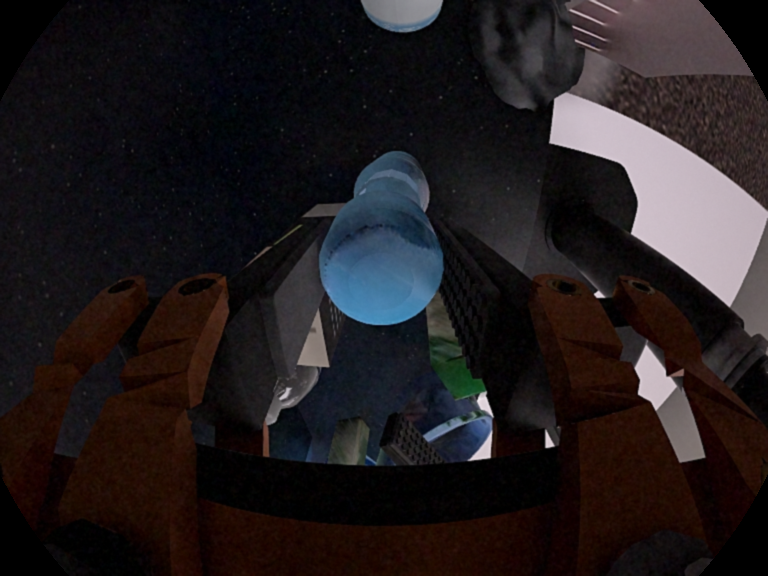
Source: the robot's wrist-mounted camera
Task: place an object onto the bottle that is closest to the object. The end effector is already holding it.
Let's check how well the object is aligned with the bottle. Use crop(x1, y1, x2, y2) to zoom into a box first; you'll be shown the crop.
crop(300, 130, 500, 330)
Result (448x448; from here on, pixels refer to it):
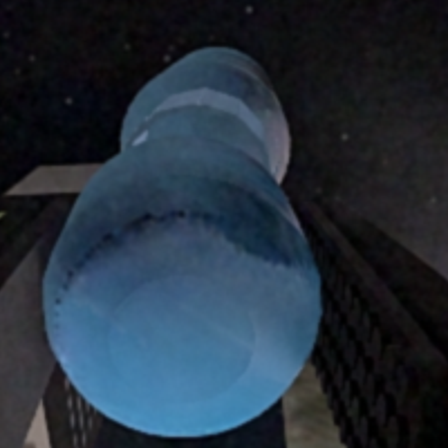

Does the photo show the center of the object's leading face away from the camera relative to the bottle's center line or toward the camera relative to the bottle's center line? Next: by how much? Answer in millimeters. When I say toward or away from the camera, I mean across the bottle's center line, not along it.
3.7 mm away

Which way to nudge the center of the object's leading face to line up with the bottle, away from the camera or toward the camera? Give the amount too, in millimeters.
3.7 mm toward

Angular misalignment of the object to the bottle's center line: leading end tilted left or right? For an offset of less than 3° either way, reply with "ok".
left

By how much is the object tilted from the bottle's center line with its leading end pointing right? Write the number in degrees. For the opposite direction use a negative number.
-5

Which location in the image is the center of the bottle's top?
(194, 180)

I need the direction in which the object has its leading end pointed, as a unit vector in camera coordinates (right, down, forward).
[0.00, -0.50, 0.86]

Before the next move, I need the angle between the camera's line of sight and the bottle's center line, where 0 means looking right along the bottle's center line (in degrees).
15

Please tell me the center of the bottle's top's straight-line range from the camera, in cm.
13.9 cm

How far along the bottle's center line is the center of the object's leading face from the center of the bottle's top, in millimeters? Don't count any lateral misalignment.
Hard to tell when looking along the axis: about 21 to 36 mm. A look from the side would help.

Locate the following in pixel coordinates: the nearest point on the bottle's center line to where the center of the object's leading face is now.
(181, 226)

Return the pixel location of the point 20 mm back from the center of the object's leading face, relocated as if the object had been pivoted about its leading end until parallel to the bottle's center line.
(170, 296)

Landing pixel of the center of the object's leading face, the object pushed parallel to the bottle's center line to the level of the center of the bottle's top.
(195, 197)
